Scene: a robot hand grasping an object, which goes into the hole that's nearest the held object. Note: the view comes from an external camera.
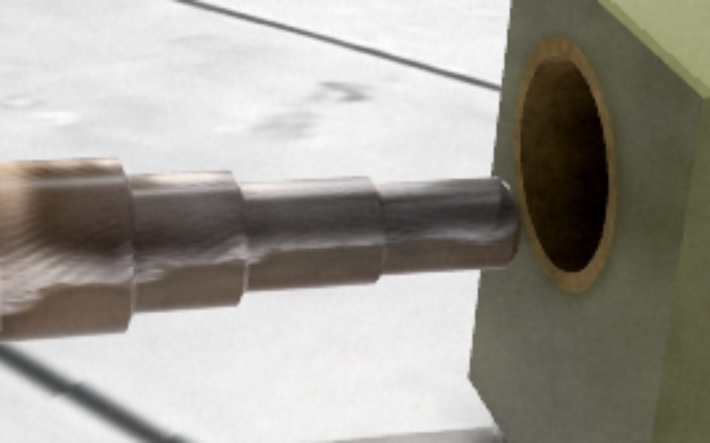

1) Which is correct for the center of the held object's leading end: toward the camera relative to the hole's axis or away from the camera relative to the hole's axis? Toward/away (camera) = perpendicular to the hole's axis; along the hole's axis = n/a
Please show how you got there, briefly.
Leading end at (509, 221), hole at (561, 163)
Gap along the axis ≈ 4.6 mm
Pushed straight in, it lands at (576, 217)
Its miss has a component of 9.7 px toward the camera
Scale that way ≈ 6.23 px/mm
Offset = 9.7 / 6.23 = 1.6 mm
So: toward

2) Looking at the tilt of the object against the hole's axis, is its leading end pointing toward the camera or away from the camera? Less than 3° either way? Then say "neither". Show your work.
If it were straight, the object would be seen about 68° from end-on
It's seen about 72° from end-on
Its tail end leans 72 - 68 = 4° away from the camera, so its leading end points toward the camera
So: toward
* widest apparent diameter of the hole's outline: 218 px
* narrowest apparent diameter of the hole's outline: 86 px
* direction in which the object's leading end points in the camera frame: [0.98, -0.03, 0.21]
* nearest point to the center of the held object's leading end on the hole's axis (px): (495, 167)
